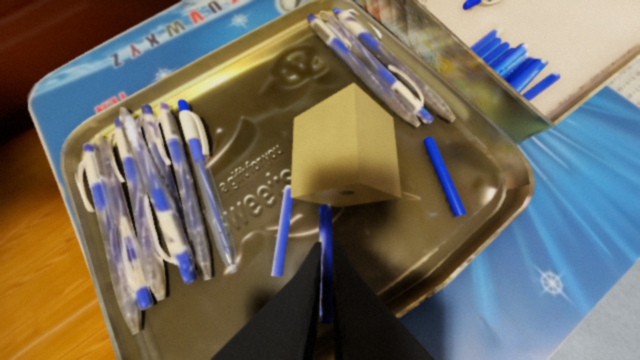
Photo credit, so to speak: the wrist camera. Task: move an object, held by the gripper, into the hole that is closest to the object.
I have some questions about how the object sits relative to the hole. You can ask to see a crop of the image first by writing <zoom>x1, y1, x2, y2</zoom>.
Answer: <zoom>260, 180, 360, 280</zoom>
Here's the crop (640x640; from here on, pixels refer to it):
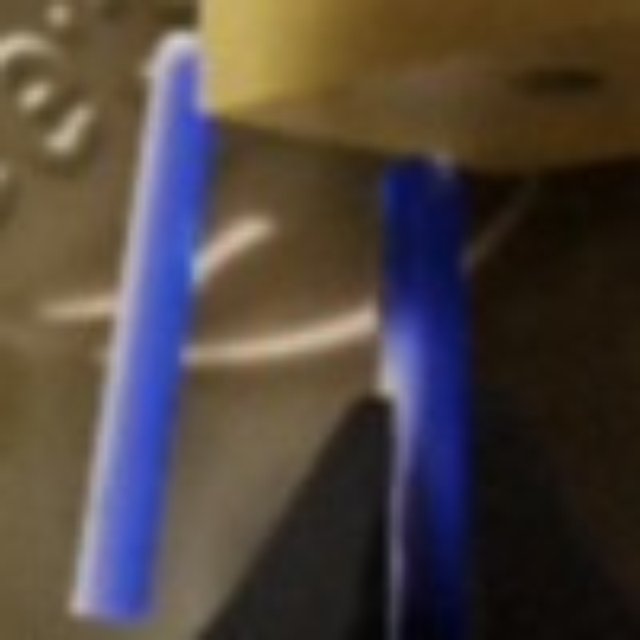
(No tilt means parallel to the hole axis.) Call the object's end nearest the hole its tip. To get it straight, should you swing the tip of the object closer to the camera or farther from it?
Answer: farther
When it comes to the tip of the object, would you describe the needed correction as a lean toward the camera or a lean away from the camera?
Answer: Away
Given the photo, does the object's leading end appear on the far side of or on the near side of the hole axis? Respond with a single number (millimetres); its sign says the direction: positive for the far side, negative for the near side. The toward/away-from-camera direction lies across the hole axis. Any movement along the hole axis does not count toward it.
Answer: 7.9
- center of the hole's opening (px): (554, 82)
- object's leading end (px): (419, 154)
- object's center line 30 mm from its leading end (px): (422, 535)
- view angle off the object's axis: 88.2 degrees
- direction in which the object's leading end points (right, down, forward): [0.00, -0.99, 0.14]
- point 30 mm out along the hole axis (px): (567, 494)
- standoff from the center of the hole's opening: 4.0 mm
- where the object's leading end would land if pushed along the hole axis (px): (418, 106)
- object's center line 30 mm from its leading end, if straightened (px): (420, 544)
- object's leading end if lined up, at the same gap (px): (555, 133)
